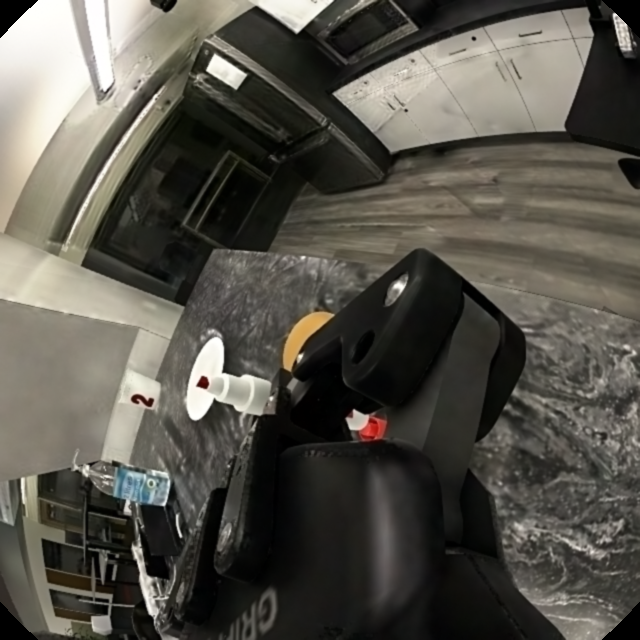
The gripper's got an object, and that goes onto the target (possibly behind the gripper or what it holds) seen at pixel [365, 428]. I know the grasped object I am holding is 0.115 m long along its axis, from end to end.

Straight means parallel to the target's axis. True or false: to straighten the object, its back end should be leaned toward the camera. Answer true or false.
false
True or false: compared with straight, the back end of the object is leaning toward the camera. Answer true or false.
true
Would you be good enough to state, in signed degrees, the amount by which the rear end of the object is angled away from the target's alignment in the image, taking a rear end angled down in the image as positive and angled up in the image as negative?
+2°
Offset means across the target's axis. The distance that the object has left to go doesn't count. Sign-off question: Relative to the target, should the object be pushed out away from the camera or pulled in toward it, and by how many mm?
Out away from the camera, 3.7 mm
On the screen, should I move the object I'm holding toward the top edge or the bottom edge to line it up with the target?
bottom
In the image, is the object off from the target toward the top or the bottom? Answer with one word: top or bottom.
top
